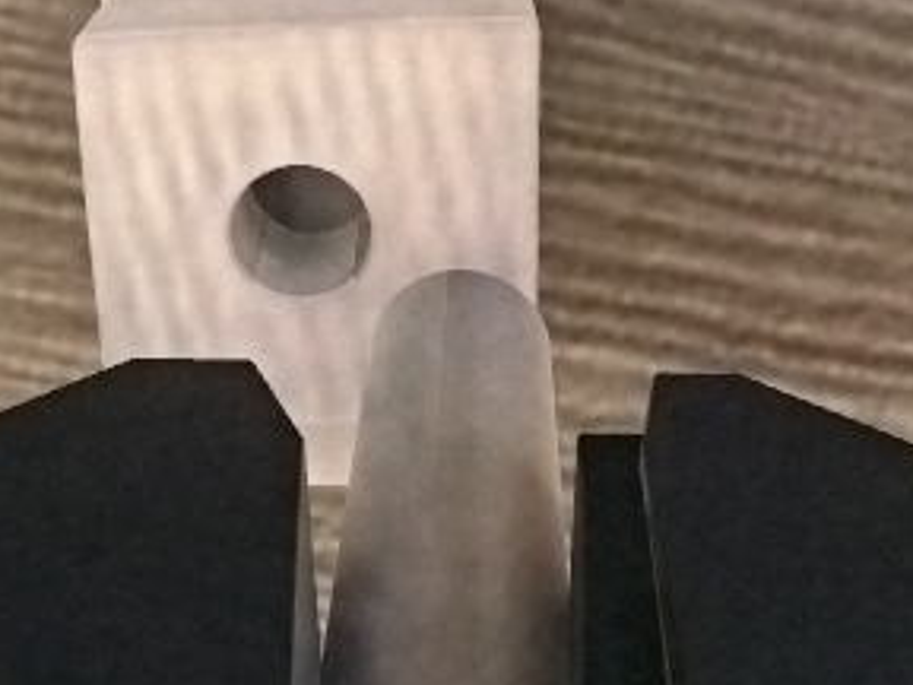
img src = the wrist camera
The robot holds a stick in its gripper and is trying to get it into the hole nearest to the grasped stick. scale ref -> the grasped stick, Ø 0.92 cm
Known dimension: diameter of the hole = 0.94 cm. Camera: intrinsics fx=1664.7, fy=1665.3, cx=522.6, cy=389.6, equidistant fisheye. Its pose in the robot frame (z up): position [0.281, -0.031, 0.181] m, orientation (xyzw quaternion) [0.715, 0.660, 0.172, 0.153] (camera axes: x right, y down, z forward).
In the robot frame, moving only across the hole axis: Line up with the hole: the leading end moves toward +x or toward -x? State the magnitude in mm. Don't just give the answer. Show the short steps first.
Move to the right ≈ -9.9 mm, along [0.20, 0.98, 0.00]
Move further from the camera ≈ 5.1 mm, along [0.98, -0.20, 0.00]
x: -9.9 × 0.2 + 5.1 × 0.98 = 3.0 mm
=> +x, 3.0 mm
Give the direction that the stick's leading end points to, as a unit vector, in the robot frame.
[0.01, 0.03, -1.00]
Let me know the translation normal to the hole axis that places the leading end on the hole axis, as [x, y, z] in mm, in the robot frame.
[3.0, -10.8, 0.0]
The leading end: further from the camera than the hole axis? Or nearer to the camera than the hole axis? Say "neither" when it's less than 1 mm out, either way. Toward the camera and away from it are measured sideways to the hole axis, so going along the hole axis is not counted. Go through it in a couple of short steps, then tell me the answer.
Leading end at [460, 349], hole at [299, 236]
Gap along the axis ≈ 26.2 mm
Pushed straight in, it lands at [456, 180]
Its miss has a component of 71.8 px nearer to the camera
Scale that way ≈ 14.16 px/mm
Offset = 71.8 / 14.16 = 5.1 mm
=> Nearer
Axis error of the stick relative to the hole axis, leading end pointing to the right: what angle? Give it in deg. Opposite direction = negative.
2
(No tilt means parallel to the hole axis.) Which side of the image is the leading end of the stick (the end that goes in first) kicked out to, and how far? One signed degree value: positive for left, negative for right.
-2°
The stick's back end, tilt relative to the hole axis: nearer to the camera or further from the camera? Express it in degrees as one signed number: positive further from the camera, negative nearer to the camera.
0
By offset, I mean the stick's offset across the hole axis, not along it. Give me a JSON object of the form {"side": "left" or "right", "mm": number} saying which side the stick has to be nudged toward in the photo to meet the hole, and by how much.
{"side": "left", "mm": 9.9}
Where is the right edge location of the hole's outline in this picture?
[371, 243]
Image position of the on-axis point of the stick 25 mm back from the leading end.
[449, 624]
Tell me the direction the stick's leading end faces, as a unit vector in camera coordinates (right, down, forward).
[-0.02, -0.44, 0.90]
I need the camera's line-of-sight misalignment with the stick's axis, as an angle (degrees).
25°
